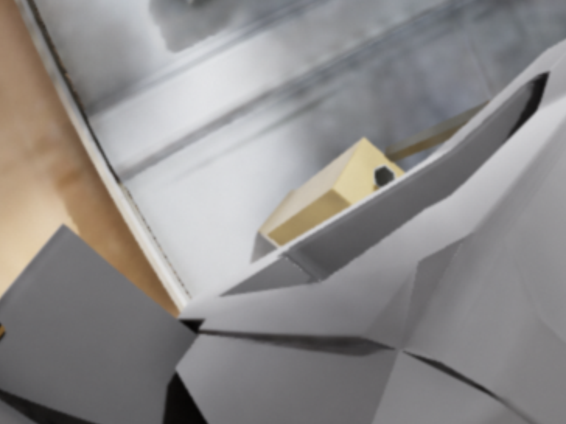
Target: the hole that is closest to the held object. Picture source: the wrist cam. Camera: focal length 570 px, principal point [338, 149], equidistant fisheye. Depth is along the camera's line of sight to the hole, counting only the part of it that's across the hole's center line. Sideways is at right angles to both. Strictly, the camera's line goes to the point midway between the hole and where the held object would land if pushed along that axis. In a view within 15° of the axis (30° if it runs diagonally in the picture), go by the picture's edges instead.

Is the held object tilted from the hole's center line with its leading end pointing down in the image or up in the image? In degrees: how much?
Up, 6°

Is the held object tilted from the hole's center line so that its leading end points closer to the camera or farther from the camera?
Farther

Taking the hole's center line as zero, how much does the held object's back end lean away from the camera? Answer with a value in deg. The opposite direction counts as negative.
-14
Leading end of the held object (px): [392, 153]
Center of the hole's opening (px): [384, 178]
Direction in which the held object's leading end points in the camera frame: [-0.38, 0.21, 0.90]
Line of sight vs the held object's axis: 30°
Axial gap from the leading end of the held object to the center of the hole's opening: 7.6 mm
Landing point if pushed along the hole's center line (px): [377, 164]
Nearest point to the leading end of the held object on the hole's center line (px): [399, 168]
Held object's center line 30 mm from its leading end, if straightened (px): [460, 106]
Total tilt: 15°
